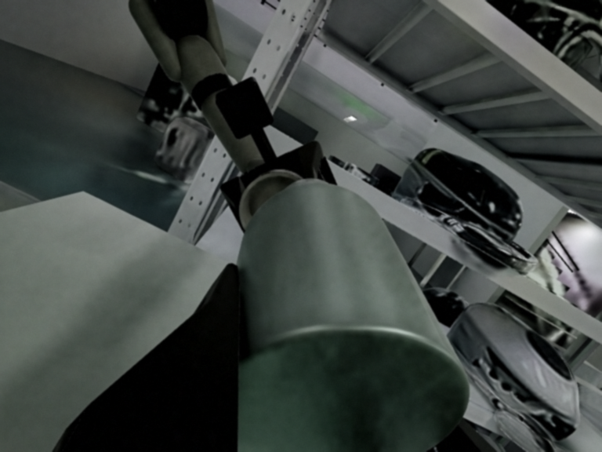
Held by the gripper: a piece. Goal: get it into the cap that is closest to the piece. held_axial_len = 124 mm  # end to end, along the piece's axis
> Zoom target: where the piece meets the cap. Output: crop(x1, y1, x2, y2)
crop(140, 82, 510, 452)
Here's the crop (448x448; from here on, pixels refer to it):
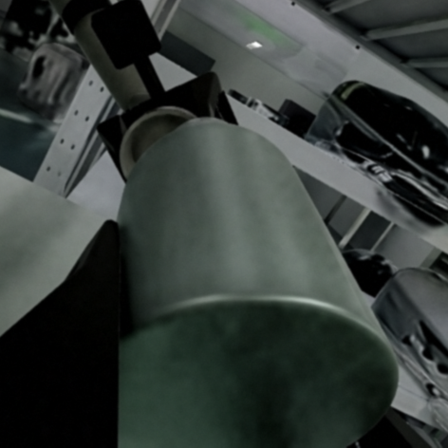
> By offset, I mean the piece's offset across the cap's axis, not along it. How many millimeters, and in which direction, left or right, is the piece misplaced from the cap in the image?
19.9 mm, right
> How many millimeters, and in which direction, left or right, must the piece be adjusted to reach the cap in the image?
19.9 mm, left
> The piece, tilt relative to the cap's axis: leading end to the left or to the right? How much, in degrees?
left, 1°
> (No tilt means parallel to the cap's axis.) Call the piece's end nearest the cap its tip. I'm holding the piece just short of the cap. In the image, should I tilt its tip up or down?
Down
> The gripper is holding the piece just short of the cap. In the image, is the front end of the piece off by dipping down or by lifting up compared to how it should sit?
up
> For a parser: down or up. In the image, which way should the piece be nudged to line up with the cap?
down
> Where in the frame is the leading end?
(205, 155)
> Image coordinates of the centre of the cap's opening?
(167, 157)
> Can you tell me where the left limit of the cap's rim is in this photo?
(123, 157)
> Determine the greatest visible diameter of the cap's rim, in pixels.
88 px
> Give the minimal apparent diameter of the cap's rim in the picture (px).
84 px
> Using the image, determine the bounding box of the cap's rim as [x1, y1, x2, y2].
[123, 114, 210, 198]
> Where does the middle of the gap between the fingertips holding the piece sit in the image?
(200, 279)
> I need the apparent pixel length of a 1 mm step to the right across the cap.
1.9
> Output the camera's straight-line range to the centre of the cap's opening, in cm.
19.8 cm
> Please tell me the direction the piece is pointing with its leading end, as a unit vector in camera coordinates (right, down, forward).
[-0.03, -0.50, 0.86]
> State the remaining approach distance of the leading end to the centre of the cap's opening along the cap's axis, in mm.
Unclear when looking along the axis: about 0 to 16 mm. A look from the side would help.
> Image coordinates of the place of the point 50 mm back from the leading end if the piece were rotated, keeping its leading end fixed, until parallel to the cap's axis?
(211, 181)
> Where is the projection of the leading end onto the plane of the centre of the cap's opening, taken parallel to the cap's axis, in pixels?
(204, 152)
